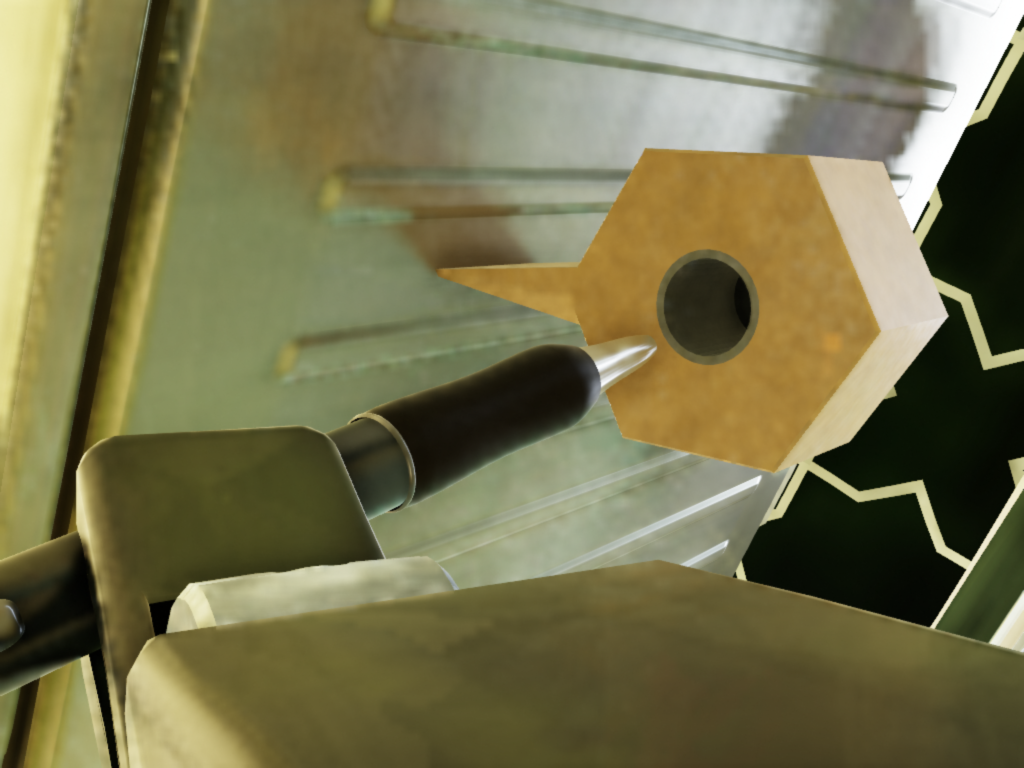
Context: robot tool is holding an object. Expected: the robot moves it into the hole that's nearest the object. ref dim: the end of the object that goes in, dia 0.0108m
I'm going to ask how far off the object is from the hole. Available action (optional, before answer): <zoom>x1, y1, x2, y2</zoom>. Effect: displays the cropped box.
<zoom>480, 110, 860, 490</zoom>
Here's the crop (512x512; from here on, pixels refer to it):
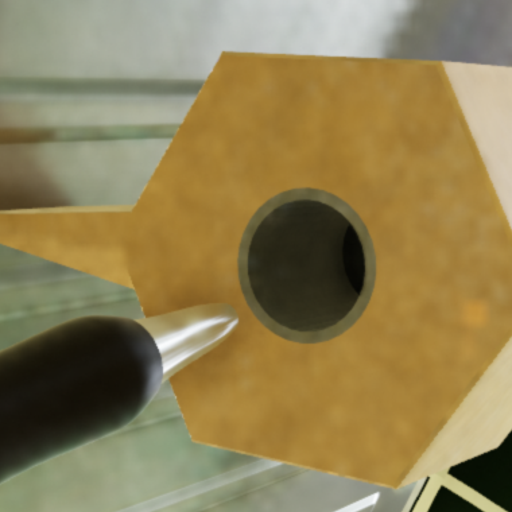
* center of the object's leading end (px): (227, 316)
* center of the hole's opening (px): (304, 266)
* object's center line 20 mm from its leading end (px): (98, 373)
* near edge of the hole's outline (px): (364, 256)
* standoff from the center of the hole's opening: 16.8 mm
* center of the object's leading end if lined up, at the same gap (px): (221, 277)
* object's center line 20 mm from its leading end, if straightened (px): (108, 338)
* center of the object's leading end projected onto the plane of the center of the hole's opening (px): (310, 302)
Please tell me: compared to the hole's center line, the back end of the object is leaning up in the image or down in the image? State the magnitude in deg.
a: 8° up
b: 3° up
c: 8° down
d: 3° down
c
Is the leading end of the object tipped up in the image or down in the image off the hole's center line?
up
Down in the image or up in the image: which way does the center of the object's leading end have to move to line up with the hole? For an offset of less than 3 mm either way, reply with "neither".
up
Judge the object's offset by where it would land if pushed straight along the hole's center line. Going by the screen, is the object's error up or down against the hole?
The error is down on the screen.
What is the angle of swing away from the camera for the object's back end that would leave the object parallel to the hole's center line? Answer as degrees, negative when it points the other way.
-5
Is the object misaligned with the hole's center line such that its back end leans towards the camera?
no
